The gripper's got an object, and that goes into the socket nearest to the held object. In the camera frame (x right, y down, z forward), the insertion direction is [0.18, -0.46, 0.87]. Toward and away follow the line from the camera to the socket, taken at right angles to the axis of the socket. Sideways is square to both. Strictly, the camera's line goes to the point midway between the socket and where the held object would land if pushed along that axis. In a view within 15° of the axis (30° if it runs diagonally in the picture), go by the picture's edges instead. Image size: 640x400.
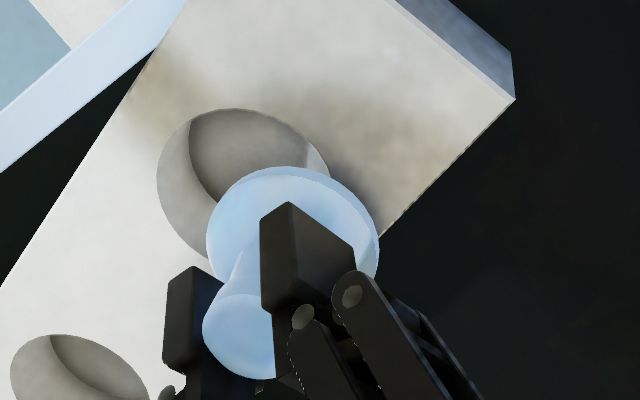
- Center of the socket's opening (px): (244, 194)
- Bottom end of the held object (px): (294, 244)
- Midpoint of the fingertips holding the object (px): (260, 262)
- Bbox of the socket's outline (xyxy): [157, 108, 335, 272]
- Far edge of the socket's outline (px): (213, 262)
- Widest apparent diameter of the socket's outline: 185 px
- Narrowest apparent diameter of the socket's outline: 156 px
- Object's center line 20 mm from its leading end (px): (269, 298)
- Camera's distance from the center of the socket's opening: 15.7 cm
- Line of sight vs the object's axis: 33 degrees
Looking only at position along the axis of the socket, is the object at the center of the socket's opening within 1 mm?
Yes
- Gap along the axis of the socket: 0.8 mm
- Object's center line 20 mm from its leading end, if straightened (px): (271, 300)
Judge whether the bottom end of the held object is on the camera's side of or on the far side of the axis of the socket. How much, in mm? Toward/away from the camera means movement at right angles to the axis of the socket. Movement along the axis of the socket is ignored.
Far side, 4.9 mm
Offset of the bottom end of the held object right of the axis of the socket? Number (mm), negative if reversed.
13.6
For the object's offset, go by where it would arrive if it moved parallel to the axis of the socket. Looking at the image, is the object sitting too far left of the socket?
No
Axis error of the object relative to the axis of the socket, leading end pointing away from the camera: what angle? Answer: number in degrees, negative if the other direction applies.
1
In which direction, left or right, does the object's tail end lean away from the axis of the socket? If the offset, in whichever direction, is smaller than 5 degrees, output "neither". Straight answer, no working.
neither
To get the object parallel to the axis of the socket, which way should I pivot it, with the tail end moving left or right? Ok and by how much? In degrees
Right, 1 degree
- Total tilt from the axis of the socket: 1 degree
